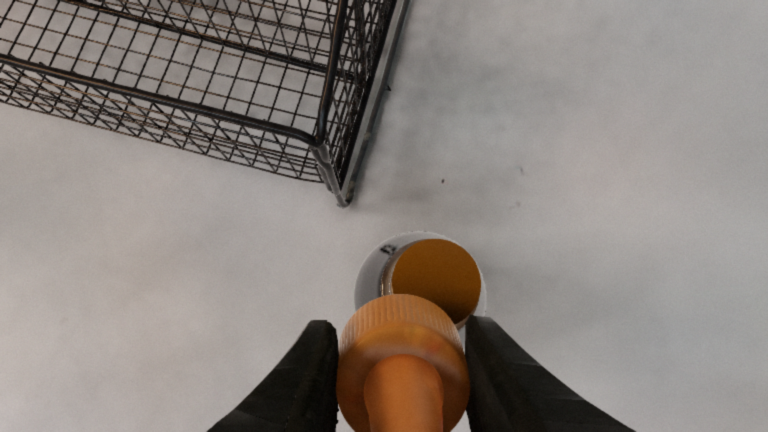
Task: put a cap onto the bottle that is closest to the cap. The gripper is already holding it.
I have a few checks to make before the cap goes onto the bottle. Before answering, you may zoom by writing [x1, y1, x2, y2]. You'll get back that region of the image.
[220, 142, 510, 432]
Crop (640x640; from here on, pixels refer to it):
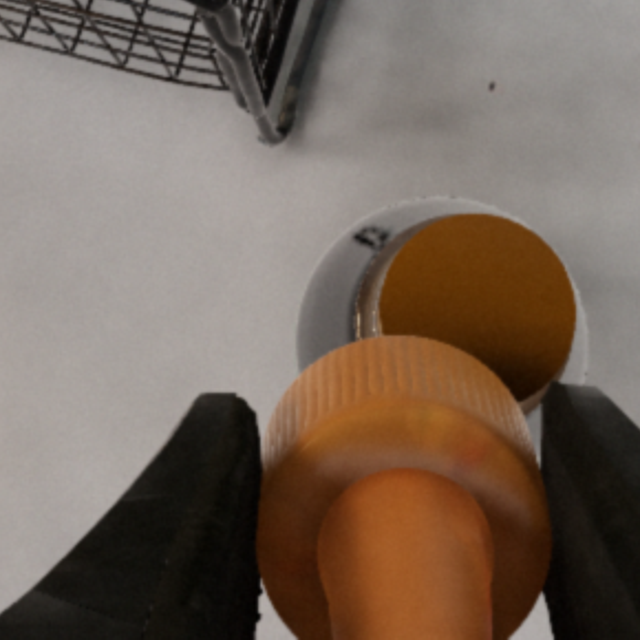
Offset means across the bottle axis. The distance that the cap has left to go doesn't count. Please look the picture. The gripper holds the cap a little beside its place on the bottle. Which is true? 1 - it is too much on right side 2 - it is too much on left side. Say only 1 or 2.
2
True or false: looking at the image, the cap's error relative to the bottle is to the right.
False
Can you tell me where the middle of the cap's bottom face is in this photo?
[396, 464]
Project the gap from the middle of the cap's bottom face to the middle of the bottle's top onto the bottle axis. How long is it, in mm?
Hard to tell from nearly end-on: roughly 4 to 19 mm. A look from the side would help.
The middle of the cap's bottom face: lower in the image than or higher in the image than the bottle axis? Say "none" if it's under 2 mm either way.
lower
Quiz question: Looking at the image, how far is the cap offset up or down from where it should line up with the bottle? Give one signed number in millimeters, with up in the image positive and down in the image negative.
-19 mm
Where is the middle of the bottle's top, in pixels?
[477, 310]
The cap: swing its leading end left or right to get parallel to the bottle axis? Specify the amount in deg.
0°
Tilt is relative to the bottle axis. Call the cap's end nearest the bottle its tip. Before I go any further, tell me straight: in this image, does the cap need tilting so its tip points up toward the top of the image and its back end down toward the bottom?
No
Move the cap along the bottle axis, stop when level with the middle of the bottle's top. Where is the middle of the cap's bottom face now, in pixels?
[394, 460]
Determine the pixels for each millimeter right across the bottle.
7.8
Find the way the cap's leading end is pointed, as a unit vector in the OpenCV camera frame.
[-0.01, -0.14, 0.99]
